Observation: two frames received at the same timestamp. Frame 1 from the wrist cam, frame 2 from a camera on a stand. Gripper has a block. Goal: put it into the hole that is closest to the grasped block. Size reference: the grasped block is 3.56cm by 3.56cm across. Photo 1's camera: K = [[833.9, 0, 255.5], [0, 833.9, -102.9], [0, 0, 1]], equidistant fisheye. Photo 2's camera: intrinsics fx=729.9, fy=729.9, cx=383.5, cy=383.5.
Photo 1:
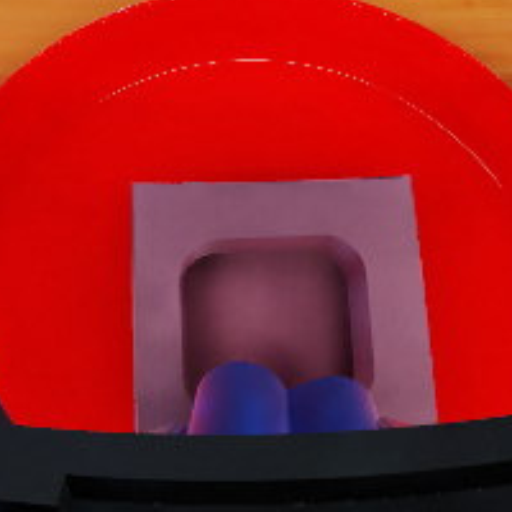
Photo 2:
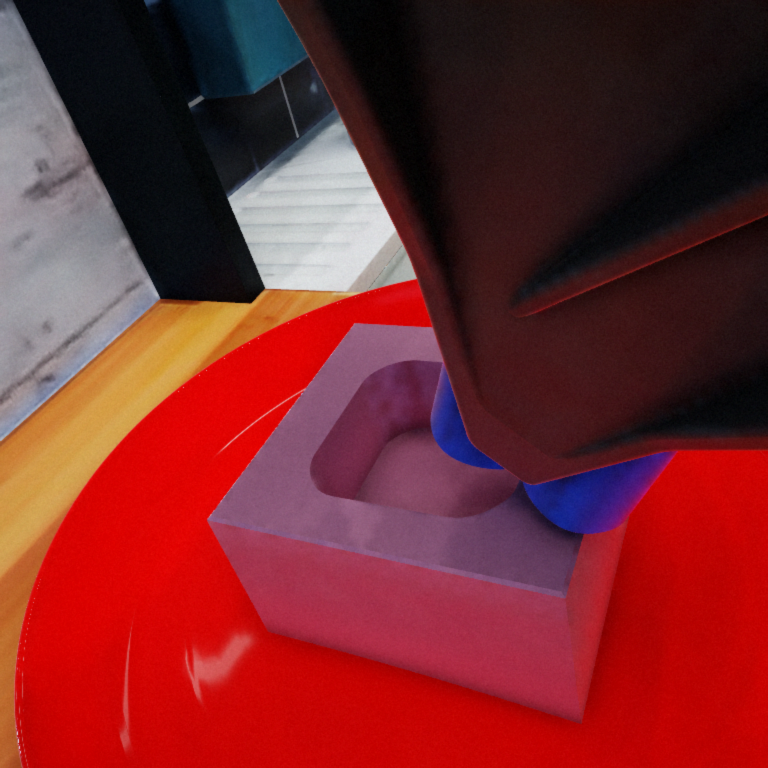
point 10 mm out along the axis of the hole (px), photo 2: [420, 388]

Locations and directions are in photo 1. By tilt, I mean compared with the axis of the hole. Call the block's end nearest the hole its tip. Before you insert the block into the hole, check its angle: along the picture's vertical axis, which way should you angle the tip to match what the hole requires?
Down

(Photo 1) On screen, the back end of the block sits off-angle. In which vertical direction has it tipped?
Down

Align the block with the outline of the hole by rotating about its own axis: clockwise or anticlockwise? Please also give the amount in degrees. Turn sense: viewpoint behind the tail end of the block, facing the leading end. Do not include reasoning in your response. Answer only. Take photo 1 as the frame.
anticlockwise, 13°

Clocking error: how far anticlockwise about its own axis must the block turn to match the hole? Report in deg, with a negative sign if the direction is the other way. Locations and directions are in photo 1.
13

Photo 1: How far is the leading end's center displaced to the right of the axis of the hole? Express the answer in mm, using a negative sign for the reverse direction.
-1.5
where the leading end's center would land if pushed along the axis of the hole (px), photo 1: [271, 443]
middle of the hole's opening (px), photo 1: [277, 327]

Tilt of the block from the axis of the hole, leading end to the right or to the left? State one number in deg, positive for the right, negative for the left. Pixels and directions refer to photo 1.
6

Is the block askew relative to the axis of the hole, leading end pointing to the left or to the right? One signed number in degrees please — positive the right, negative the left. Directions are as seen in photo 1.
6
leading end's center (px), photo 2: [555, 418]
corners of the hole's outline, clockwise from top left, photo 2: [379, 357], [561, 371], [501, 527], [290, 488]
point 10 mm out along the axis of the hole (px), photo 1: [284, 323]
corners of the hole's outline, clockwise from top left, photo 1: [178, 238], [362, 232], [378, 410], [184, 423]
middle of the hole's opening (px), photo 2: [430, 428]

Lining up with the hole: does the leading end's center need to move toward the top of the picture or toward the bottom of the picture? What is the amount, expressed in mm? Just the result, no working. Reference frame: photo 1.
up, 26.0 mm

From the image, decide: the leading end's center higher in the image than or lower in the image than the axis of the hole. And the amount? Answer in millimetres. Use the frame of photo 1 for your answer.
lower, 26.0 mm
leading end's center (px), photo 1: [276, 445]
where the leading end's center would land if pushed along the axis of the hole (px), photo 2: [559, 456]

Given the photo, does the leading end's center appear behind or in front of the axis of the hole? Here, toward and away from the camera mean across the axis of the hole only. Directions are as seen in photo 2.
in front

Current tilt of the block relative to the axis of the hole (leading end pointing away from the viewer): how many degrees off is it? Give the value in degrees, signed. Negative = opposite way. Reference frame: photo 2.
17
